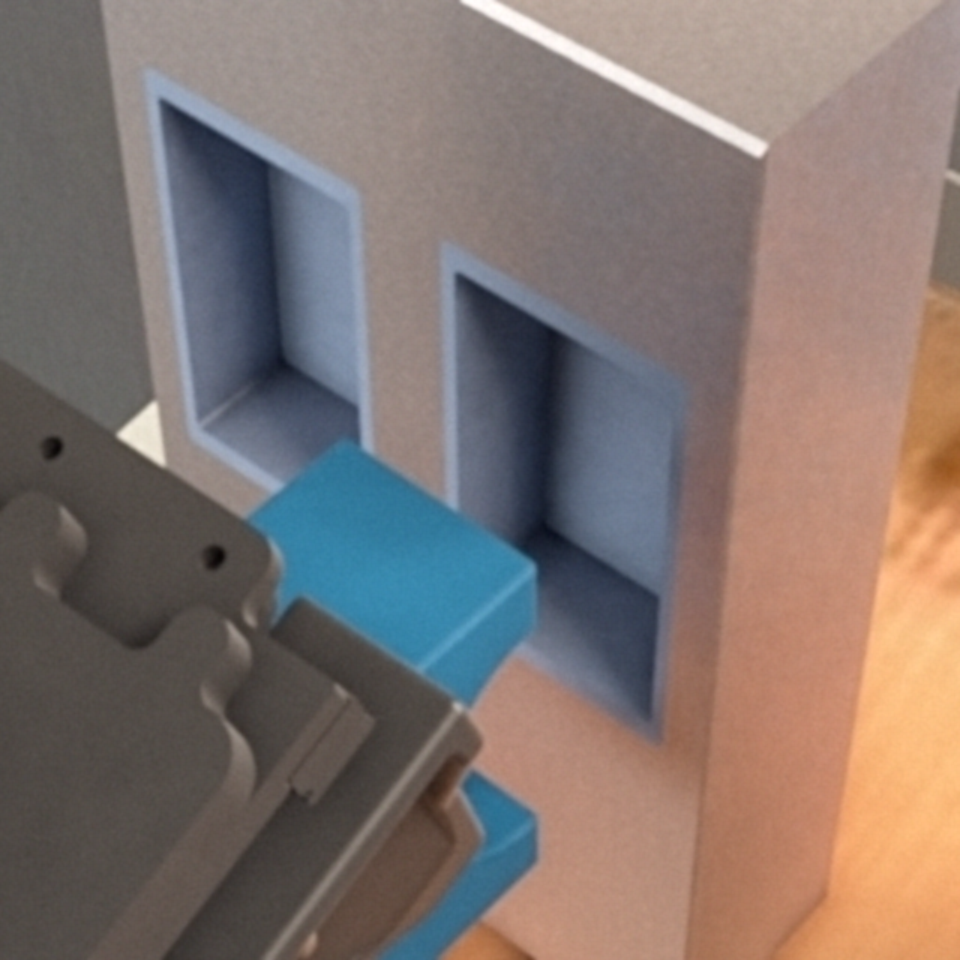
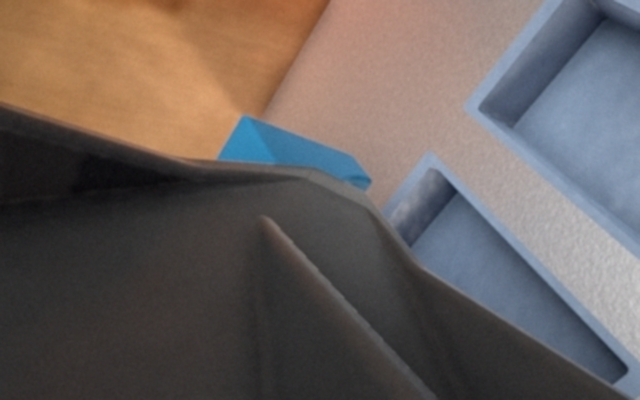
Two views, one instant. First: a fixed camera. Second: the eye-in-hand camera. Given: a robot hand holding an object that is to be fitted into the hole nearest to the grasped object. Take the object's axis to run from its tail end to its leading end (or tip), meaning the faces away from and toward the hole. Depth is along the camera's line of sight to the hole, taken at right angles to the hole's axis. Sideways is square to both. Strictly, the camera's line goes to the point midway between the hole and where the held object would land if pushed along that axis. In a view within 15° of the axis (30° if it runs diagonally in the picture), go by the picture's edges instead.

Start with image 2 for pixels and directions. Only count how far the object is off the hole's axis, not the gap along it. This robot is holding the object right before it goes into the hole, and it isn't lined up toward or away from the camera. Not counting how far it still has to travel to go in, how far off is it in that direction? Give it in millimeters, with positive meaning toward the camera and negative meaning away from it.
-4.9 mm
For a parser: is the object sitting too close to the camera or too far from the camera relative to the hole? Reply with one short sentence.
It is too far from the camera.
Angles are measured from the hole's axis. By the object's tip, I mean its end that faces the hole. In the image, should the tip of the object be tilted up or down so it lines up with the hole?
up
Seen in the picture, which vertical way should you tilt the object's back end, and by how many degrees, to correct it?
Down, 2°
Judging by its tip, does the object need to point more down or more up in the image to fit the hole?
up
